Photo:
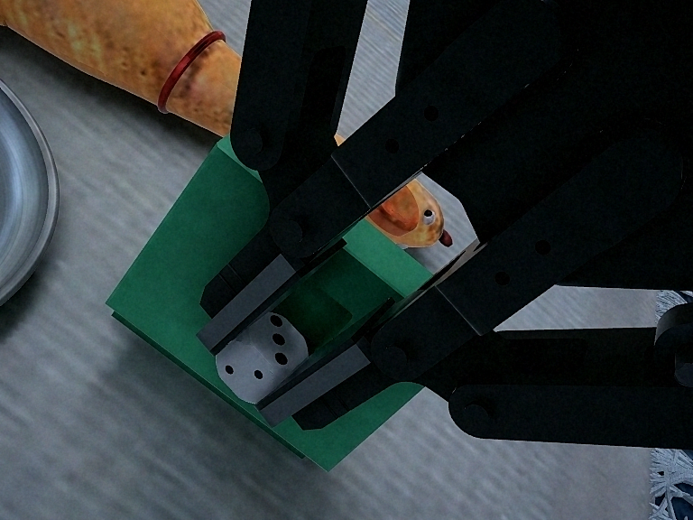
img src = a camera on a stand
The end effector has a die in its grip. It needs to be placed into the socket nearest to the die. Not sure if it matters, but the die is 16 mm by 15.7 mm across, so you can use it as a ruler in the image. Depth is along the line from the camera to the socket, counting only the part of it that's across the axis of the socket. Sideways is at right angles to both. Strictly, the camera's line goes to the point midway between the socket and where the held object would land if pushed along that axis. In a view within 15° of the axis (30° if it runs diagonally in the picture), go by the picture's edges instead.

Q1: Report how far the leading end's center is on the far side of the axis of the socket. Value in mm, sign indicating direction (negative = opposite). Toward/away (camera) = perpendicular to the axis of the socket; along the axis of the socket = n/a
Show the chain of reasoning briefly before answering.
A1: Leading end at (279, 343), socket at (299, 315)
Gap along the axis ≈ 9.5 mm
Pushed straight in, it lands at (290, 324)
Its miss has a component of 12.3 px away from the camera
Scale that way ≈ 3.12 px/mm
Offset = 12.3 / 3.12 = 3.9 mm
Answer: 3.9
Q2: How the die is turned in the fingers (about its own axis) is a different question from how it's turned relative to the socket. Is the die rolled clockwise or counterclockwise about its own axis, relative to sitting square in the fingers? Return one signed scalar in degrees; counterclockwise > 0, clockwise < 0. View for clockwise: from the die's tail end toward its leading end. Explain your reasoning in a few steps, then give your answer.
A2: Across its leading end, its midline runs from (258, 321) to (301, 366)
Square in the fingers, that would run from (260, 319) to (299, 368)
So it's rolled about 7° counterclockwise
Answer: 7
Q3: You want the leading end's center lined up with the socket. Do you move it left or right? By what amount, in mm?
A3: right, 0.8 mm
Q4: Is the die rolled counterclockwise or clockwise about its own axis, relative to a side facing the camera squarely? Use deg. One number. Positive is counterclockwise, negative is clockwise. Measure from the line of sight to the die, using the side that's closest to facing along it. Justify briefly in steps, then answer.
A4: Across its leading end, its midline runs from (258, 321) to (301, 366)
Square to the camera, that would run from (260, 318) to (299, 368)
So it's rolled about 7° counterclockwise
Answer: 7
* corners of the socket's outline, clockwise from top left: (289, 263), (354, 315), (308, 363), (245, 315)
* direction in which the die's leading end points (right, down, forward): [0.45, -0.32, 0.83]
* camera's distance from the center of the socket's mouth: 18.5 cm
